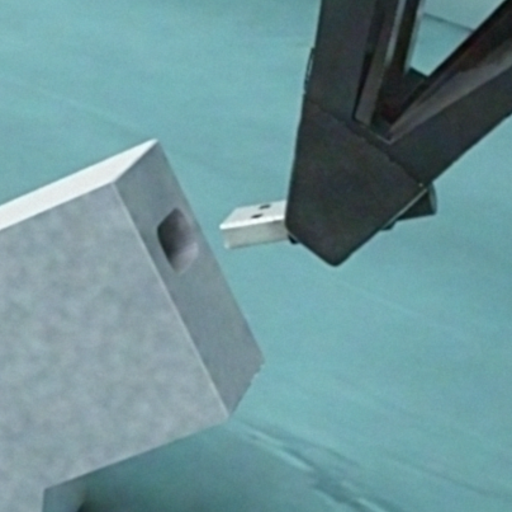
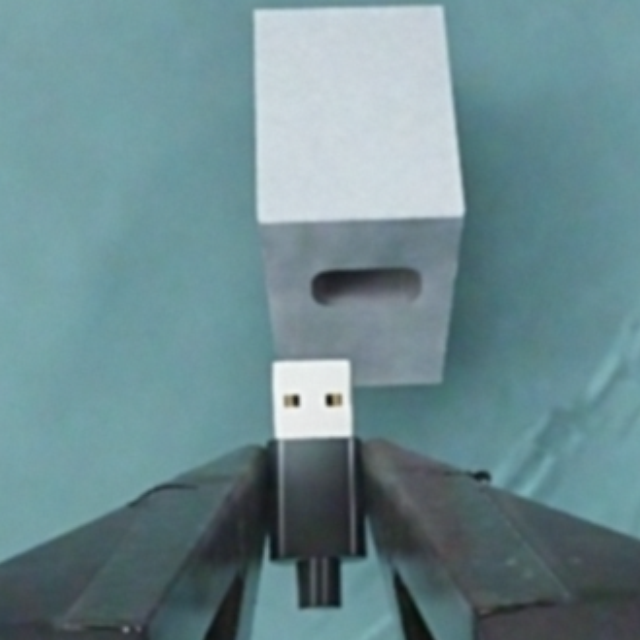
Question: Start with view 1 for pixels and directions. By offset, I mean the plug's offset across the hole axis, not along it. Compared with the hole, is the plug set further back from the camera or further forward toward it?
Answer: Further forward

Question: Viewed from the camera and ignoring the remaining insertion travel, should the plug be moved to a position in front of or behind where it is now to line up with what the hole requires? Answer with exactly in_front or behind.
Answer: behind

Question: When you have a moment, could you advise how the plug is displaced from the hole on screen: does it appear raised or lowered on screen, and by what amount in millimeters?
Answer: Lowered, 1.6 mm

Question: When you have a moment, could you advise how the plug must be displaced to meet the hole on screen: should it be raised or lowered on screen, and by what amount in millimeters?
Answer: Raised, 1.6 mm

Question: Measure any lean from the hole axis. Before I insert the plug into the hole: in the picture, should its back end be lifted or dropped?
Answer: Lifted

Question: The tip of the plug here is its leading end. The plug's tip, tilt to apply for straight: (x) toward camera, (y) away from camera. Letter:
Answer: y

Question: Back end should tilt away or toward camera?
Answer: toward

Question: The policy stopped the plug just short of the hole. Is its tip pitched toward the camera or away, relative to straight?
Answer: Its tip is pitched toward the camera.
